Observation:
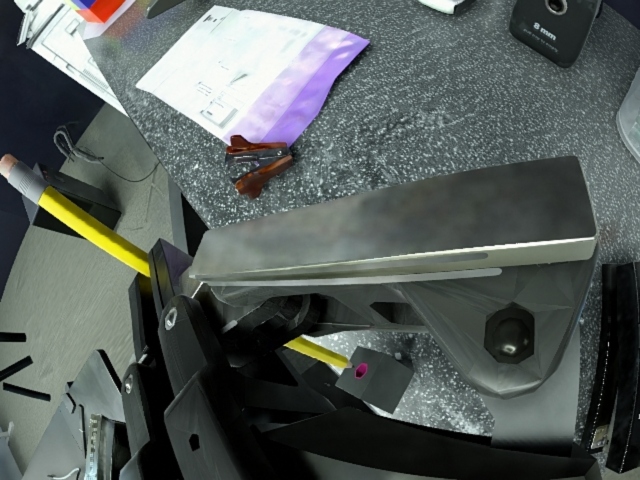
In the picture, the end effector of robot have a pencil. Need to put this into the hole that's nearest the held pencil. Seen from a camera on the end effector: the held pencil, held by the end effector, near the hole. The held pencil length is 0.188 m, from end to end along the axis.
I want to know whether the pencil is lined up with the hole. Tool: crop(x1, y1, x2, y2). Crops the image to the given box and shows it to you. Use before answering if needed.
crop(280, 310, 380, 410)
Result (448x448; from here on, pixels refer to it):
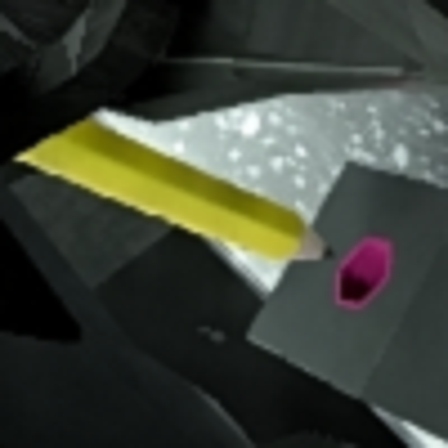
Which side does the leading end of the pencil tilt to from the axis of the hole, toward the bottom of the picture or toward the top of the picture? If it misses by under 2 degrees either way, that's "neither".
up
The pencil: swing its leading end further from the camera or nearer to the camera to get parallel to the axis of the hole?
nearer
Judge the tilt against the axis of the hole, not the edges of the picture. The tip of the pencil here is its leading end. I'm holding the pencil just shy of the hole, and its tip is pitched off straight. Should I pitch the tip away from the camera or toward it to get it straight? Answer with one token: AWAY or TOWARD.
TOWARD
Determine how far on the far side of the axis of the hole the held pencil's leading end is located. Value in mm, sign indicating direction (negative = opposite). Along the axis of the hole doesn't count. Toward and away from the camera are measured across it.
0.4
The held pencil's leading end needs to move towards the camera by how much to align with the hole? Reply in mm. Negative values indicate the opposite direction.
0.4
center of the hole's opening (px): (363, 272)
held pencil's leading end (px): (333, 255)
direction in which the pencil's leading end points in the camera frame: [0.62, 0.52, 0.59]
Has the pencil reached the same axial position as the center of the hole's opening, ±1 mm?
no
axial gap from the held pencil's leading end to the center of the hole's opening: 5.3 mm
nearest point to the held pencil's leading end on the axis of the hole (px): (335, 256)
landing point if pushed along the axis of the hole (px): (361, 272)
